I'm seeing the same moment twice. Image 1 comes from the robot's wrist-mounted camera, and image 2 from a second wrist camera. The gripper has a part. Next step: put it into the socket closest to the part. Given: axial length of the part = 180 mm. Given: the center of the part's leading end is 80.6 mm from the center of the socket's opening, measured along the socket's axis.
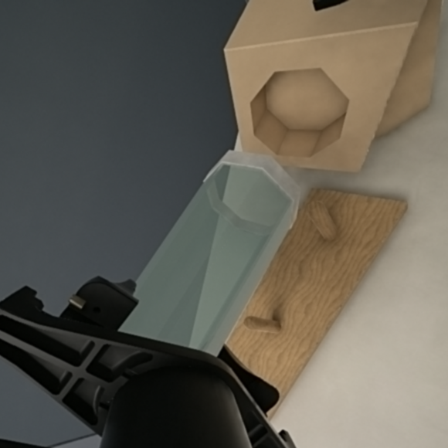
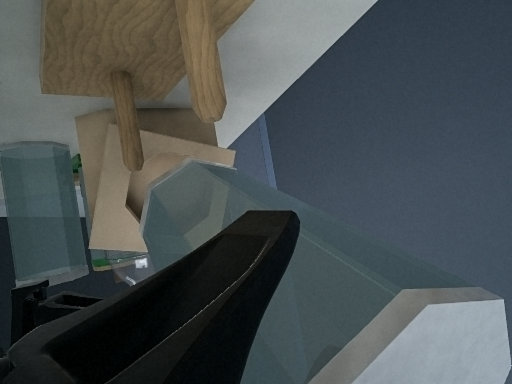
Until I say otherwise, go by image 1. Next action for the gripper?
Tilt the part's rear end 6 degrees to the right and 5 degrees further from the camera, pivoting on its leading end. Move the part 5.8 mm to the right. Then slide it straight in.
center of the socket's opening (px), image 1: (294, 120)
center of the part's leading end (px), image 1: (252, 194)
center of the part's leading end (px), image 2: (198, 213)
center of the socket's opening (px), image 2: (172, 194)
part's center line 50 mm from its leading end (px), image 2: (222, 239)
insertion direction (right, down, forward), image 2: [-0.42, -0.13, 0.90]
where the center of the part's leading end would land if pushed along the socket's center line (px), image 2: (177, 197)
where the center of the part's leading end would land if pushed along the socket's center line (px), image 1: (288, 118)

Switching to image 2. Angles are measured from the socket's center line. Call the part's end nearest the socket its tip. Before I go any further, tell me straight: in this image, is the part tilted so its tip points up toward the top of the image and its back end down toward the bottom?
Yes

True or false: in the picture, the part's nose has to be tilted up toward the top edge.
False
